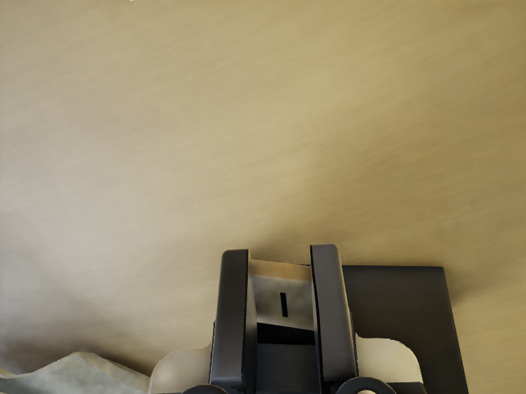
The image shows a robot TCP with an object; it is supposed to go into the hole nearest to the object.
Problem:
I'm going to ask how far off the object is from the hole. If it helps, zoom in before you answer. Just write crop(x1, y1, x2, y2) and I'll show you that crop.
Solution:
crop(220, 244, 370, 394)
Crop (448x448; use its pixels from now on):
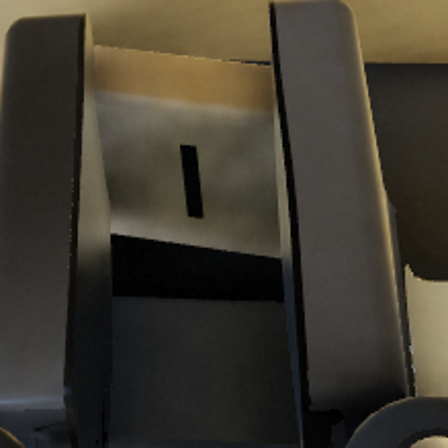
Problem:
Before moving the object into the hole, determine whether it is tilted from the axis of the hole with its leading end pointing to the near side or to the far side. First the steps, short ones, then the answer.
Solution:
Leading end at (206, 223)
10 mm back along its center line: (198, 151)
If it were straight, that would be at (199, 155)
The difference has a component of 4.3 px to the far side
At about 9.43 px/mm, that's 4.3 / 9.43 = 0.5 mm
Its rear end leans asin(0.5 / 10) = 3° that way, so its leading end points to the near side
So: near side
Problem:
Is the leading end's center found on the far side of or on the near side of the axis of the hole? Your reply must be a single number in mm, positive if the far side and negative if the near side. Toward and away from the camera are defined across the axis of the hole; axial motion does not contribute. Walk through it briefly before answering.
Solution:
Leading end at (206, 223), hole at (207, 259)
Gap along the axis ≈ 2.1 mm
Pushed straight in, it lands at (207, 236)
Its miss has a component of 23.2 px to the far side
Scale that way ≈ 9.46 px/mm
Offset = 23.2 / 9.46 = 2.5 mm
So: 2.5
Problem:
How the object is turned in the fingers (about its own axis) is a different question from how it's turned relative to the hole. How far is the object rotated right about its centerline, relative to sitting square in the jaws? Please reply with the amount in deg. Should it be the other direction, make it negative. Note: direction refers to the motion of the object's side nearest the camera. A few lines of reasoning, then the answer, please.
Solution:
Across its leading end, its midline runs from (104, 208) to (310, 238)
Square in the fingers, that would run from (101, 228) to (311, 217)
So it's rolled about 14° left
So: -14
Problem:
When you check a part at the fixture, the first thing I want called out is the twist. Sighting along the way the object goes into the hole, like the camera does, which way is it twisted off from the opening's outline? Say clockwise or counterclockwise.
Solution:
clockwise
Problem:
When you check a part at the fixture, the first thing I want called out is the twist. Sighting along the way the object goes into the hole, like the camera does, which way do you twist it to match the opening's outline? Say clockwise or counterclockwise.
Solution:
counterclockwise
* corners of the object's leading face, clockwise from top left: (112, 182), (315, 211), (305, 266), (96, 234)
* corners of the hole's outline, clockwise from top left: (96, 218), (326, 224), (325, 304), (86, 295)
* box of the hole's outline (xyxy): [86, 218, 326, 304]
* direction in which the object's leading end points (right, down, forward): [0.09, 0.77, 0.63]
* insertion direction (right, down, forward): [0.09, 0.74, 0.67]
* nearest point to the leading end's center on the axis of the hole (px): (206, 246)
